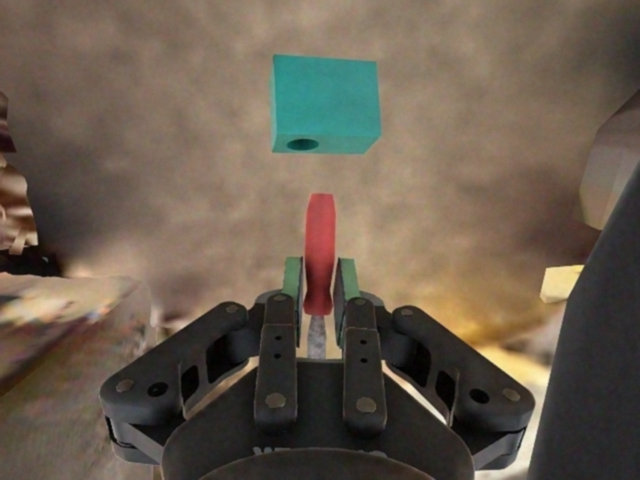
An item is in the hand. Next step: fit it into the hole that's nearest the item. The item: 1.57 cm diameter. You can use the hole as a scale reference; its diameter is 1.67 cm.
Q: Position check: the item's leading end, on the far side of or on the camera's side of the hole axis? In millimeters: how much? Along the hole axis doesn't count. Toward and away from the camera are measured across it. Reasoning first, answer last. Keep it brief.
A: Leading end at [321, 194], hole at [302, 144]
Gap along the axis ≈ 25.0 mm
Pushed straight in, it lands at [319, 148]
Its miss has a component of 4.2 px away from the camera
Scale that way ≈ 0.67 px/mm
Offset = 4.2 / 0.67 = 6.3 mm
Final answer: 6.3 mm to the far side

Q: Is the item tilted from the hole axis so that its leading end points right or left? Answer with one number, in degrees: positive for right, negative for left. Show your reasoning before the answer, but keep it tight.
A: Leading end at [321, 194]
50 mm back along its center line: [318, 290]
If it were straight, that would be at [326, 290]
The difference has a component of 8.0 px left
At about 1.94 px/mm, that's 8.0 / 1.94 = 4.1 mm
Its rear end leans asin(4.1 / 50) = 5° that way, so its leading end points right
Final answer: 5

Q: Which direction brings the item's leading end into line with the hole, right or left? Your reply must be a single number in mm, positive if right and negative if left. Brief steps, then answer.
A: Leading end at [321, 194], hole at [302, 144]
Gap along the axis ≈ 25.0 mm
Pushed straight in, it lands at [319, 148]
Its miss has a component of 16.3 px right
Scale that way ≈ 1.92 px/mm
Offset = 16.3 / 1.92 = 8.5 mm
Final answer: -8.5

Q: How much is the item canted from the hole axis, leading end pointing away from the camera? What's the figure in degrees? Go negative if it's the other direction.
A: -7

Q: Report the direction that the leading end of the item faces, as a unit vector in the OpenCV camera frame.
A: [0.03, -1.00, -0.01]
